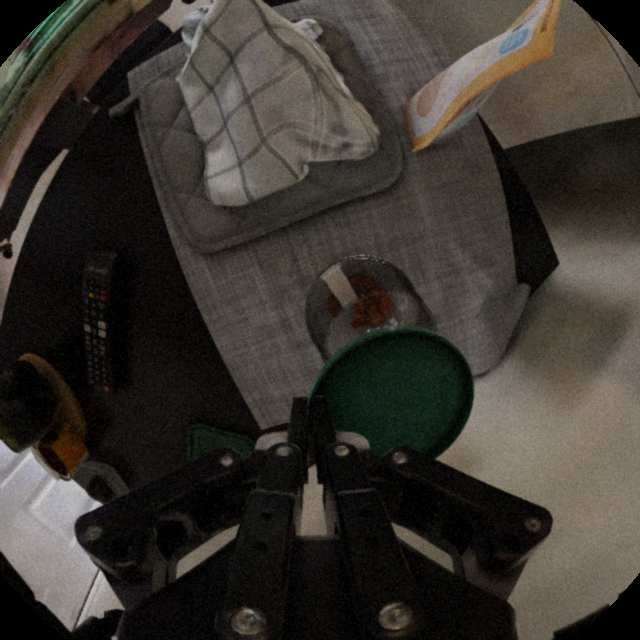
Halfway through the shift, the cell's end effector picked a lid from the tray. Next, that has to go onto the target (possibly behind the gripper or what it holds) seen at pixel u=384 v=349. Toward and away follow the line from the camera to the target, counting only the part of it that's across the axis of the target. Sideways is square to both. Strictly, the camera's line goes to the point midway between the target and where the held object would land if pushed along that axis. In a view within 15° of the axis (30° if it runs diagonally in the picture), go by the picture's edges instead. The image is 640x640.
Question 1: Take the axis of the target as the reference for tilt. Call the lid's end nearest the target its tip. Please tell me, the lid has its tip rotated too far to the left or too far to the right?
Too far to the left.
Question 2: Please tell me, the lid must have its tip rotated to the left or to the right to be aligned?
To the right.
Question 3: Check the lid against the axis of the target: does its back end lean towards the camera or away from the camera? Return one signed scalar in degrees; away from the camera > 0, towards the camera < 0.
-4
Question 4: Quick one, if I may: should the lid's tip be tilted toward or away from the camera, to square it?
Toward
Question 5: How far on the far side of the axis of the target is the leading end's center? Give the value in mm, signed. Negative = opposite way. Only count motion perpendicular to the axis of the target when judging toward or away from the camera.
17
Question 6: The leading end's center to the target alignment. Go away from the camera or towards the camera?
Towards
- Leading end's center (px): (393, 406)
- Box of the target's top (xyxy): [323, 290, 439, 400]
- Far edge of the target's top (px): (405, 393)
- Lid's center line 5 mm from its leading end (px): (396, 411)
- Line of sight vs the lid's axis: 36 degrees
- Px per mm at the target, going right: 1.7
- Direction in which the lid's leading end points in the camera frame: [-0.03, -0.24, 0.97]
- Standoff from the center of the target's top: 29 mm
